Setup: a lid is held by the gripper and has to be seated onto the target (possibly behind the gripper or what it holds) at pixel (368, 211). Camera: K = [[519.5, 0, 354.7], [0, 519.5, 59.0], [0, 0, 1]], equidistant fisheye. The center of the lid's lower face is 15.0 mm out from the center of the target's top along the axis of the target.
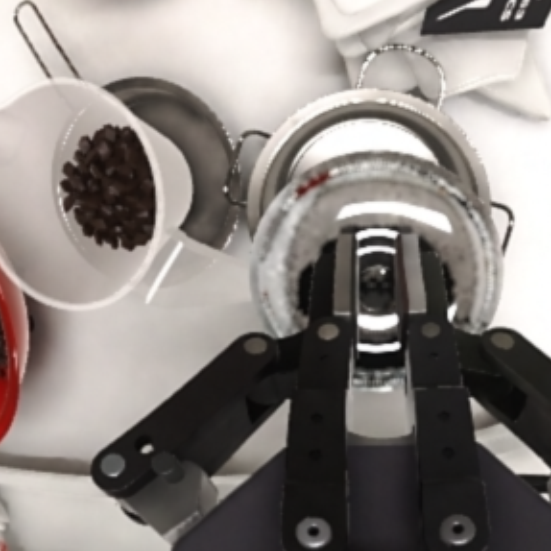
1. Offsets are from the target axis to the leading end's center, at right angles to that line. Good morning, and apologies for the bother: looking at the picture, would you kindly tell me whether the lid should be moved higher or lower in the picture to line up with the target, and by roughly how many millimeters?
Higher, by 23.1 mm

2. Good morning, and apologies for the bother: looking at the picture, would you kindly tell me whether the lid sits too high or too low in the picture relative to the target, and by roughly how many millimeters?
Too low, by 23.1 mm

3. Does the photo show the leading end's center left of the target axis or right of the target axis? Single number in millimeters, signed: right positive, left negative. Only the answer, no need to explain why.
+2.8

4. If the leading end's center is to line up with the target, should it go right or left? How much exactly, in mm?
Left, 2.8 mm
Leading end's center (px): (376, 277)
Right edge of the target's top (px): (492, 207)
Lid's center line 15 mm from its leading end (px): (377, 287)
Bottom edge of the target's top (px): (368, 328)
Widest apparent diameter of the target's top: 246 px
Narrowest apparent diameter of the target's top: 237 px
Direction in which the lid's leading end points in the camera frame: [0.02, 0.18, 0.98]
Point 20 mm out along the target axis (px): (369, 217)
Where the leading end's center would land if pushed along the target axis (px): (376, 268)
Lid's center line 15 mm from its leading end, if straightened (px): (377, 287)
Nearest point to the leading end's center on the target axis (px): (369, 215)
